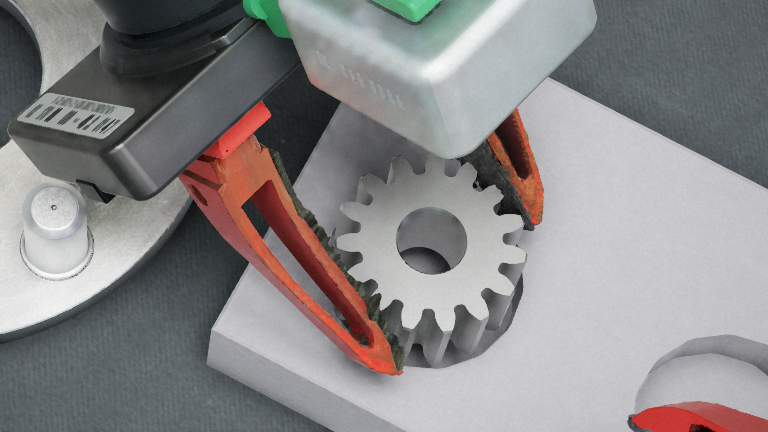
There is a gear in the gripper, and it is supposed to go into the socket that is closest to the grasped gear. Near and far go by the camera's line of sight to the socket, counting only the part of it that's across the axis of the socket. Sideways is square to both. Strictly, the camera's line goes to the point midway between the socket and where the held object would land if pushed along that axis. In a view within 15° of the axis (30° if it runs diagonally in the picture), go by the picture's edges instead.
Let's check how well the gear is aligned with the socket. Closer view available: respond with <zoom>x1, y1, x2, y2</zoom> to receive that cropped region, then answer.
<zoom>250, 72, 610, 432</zoom>
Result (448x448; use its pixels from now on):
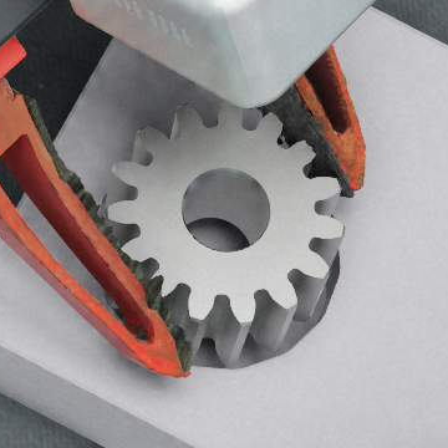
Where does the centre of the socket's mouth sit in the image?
(217, 249)
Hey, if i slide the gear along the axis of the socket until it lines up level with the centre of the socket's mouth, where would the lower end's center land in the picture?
(210, 258)
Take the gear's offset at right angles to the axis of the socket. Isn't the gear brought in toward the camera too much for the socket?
Yes
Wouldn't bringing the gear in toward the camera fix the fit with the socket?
No
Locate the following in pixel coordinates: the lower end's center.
(211, 256)
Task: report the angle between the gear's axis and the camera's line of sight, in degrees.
20.0 degrees
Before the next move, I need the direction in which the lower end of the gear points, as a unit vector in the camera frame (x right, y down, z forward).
[-0.09, 0.35, 0.93]
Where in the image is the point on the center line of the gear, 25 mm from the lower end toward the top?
(226, 210)
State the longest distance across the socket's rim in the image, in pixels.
249 px
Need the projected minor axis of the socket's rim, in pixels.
231 px
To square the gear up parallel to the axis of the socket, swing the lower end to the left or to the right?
left
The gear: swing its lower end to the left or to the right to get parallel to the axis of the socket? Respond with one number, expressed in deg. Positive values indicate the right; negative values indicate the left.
-1.7
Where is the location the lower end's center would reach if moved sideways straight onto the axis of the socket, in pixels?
(217, 247)
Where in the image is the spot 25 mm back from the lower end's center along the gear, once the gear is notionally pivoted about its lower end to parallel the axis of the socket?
(230, 210)
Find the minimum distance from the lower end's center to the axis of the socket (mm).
2 mm
